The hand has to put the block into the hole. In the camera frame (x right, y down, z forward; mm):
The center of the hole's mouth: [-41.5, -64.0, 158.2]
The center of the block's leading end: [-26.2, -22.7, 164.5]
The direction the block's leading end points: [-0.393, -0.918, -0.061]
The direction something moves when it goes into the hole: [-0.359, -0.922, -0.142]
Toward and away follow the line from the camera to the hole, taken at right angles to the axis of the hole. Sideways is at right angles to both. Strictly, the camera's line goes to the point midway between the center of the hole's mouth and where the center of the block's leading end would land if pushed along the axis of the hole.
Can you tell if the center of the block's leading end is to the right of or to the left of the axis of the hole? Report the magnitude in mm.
1 mm left
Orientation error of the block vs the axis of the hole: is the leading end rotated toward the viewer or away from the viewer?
away
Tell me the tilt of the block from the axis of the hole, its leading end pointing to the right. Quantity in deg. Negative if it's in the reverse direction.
-1
